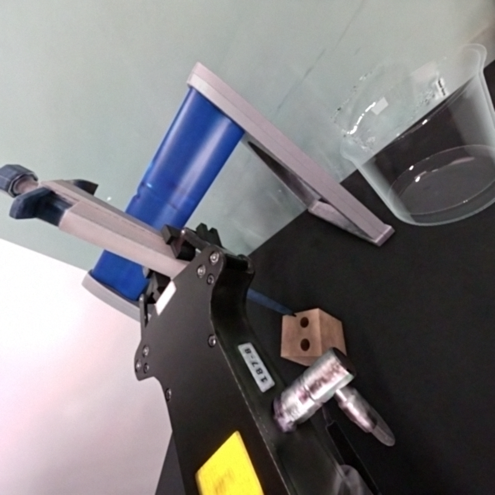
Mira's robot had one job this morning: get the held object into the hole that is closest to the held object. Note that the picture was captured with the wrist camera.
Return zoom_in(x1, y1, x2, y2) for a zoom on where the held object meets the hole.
zoom_in(260, 260, 360, 360)
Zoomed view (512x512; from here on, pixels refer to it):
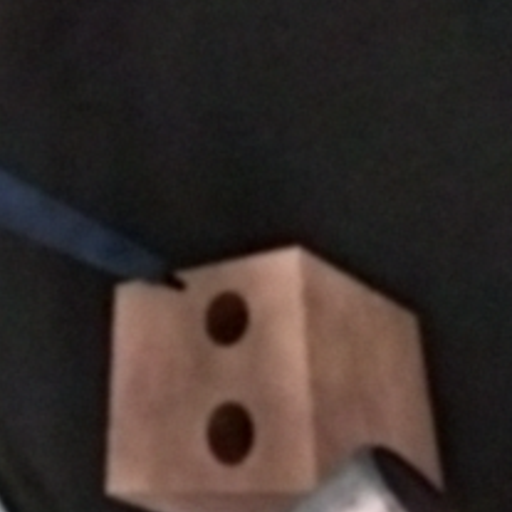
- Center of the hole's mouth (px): (226, 318)
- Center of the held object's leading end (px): (182, 286)
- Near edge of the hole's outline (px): (247, 329)
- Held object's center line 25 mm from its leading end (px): (103, 248)
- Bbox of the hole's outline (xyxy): [204, 290, 249, 347]
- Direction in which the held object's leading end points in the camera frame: [0.78, 0.48, 0.40]
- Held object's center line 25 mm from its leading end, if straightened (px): (103, 245)
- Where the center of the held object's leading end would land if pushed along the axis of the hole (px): (216, 304)

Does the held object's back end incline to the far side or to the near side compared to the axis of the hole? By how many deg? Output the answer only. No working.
1° to the near side

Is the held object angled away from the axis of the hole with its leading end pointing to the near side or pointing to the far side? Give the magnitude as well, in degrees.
1° to the far side

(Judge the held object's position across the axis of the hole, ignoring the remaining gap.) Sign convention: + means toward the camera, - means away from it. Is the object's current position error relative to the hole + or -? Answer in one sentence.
The error is -.

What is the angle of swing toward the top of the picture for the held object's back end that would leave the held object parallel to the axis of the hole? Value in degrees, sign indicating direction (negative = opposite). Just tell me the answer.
1
